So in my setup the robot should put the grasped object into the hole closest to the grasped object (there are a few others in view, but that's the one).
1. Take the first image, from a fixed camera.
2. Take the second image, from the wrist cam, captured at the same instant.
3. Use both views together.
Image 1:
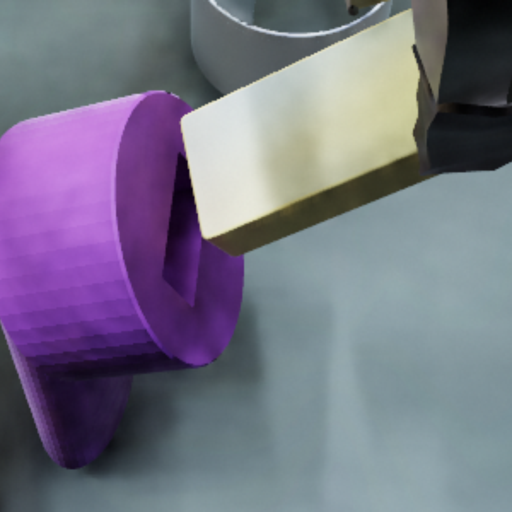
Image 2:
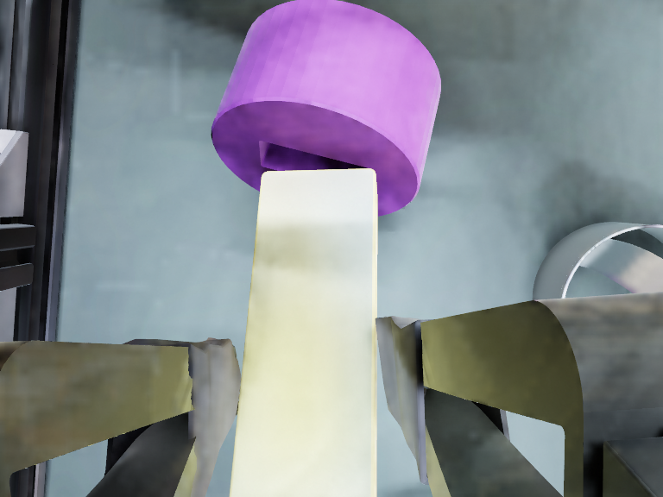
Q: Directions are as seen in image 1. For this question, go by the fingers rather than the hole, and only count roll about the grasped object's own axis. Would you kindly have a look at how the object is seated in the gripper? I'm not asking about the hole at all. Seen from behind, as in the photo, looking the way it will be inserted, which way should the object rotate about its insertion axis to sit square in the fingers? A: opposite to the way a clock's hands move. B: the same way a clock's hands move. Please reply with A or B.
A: B
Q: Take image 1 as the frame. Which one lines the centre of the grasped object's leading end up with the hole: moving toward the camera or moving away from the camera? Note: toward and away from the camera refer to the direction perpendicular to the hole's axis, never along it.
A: away
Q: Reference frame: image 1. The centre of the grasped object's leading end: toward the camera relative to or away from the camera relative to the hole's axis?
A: toward
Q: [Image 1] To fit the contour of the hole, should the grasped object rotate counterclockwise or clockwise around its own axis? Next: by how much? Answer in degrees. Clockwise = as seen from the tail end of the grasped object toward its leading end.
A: clockwise, 10.3°
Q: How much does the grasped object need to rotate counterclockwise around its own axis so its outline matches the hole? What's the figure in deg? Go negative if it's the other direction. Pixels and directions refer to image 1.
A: -10.3
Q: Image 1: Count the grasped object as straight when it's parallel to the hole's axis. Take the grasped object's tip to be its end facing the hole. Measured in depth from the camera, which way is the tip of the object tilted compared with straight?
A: Toward the camera
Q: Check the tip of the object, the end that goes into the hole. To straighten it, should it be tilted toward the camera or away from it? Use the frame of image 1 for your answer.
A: Away from it
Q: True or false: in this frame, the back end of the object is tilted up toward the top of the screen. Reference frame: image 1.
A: True
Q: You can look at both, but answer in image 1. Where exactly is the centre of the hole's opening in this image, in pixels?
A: (186, 229)
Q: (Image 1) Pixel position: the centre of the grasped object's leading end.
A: (204, 188)
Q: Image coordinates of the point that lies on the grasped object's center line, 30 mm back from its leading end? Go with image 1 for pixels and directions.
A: (355, 122)
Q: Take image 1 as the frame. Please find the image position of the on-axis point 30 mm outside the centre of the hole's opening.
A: (337, 203)
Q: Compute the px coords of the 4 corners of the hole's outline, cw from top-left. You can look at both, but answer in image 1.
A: (178, 150), (207, 185), (193, 308), (161, 277)
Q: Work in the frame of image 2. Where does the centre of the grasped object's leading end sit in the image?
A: (320, 181)
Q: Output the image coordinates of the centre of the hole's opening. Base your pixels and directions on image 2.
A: (313, 167)
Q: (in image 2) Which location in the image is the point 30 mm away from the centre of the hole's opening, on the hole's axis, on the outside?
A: (279, 279)
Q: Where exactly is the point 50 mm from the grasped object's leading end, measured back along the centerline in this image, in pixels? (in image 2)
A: (309, 401)
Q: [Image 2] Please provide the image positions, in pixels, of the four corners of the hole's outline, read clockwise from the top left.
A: (258, 140), (370, 168), (364, 192), (260, 166)
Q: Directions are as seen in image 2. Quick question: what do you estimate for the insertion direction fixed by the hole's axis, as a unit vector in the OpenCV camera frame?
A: [0.24, -0.89, 0.37]
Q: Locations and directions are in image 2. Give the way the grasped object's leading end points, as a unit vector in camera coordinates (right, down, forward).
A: [0.04, -0.90, 0.44]
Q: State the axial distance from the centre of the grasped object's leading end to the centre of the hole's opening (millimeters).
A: 7.0 mm
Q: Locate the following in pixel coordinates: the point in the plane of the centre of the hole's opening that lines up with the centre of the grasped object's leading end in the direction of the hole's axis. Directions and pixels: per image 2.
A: (328, 156)
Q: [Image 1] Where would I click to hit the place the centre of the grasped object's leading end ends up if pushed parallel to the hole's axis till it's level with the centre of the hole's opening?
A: (170, 194)
